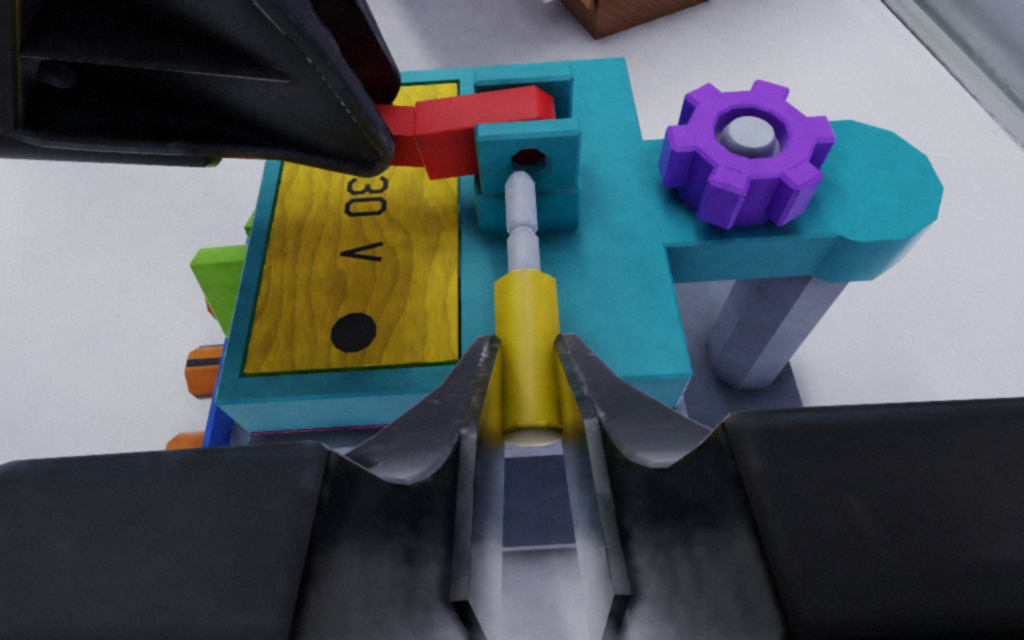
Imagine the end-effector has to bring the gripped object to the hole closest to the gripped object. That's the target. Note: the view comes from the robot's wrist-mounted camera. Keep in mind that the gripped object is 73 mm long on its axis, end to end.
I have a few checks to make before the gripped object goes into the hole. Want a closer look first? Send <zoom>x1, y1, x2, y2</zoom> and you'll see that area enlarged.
<zoom>420, 110, 590, 280</zoom>
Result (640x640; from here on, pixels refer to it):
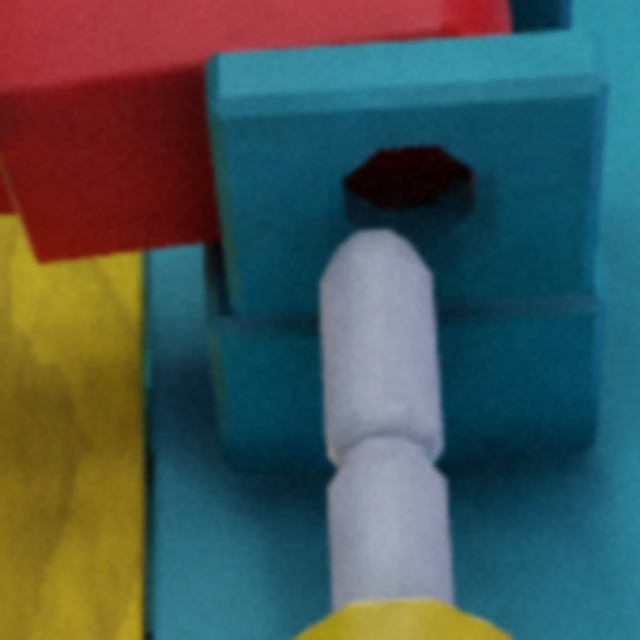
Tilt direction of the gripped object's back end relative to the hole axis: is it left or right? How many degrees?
0 degrees
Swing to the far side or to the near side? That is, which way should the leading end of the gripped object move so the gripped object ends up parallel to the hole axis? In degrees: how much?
far side, 3 degrees
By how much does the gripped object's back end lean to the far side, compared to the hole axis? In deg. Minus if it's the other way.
3
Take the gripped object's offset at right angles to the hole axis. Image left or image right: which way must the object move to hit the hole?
Image right
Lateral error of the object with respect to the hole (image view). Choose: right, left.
Left
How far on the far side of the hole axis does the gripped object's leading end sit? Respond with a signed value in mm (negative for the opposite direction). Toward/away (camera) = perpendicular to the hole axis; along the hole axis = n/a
0.4
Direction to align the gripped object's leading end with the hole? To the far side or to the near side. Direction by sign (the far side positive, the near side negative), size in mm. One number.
-0.4
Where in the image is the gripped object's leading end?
[374, 250]
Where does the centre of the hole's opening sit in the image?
[411, 208]
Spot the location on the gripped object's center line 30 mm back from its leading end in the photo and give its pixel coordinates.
[393, 605]
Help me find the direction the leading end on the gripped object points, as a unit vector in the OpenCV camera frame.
[-0.04, -0.89, 0.45]
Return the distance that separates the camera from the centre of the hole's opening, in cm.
17.5 cm
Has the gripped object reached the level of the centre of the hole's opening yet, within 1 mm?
no
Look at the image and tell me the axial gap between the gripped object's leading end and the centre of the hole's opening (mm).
3.5 mm
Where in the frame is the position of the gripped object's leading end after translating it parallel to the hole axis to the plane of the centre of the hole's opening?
[372, 214]
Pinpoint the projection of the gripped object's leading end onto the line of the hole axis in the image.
[413, 244]
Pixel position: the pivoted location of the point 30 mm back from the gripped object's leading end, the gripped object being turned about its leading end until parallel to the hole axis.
[391, 590]
